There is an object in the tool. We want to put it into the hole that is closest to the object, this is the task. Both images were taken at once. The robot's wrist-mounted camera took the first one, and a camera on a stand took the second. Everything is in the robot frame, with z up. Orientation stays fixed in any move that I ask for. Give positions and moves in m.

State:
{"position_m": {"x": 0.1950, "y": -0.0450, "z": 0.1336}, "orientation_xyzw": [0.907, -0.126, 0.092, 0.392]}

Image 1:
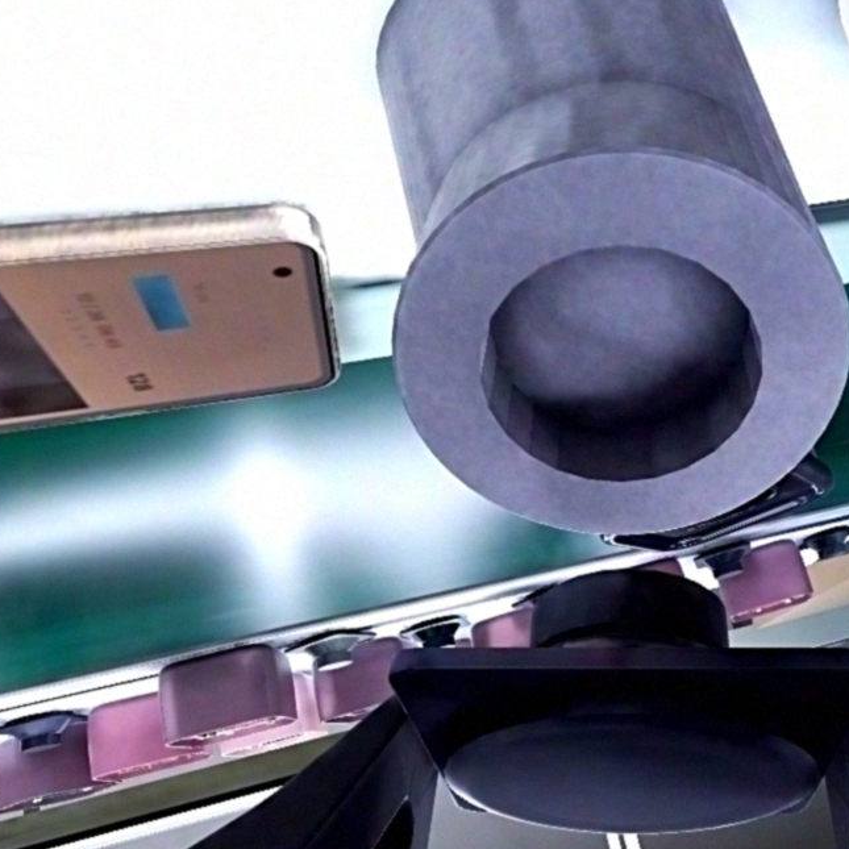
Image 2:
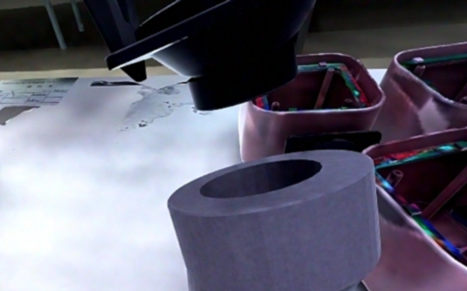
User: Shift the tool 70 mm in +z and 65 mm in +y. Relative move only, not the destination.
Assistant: {"x": 0.0000, "y": 0.0650, "z": 0.0700}

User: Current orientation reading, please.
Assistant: [0.907, -0.126, 0.092, 0.392]
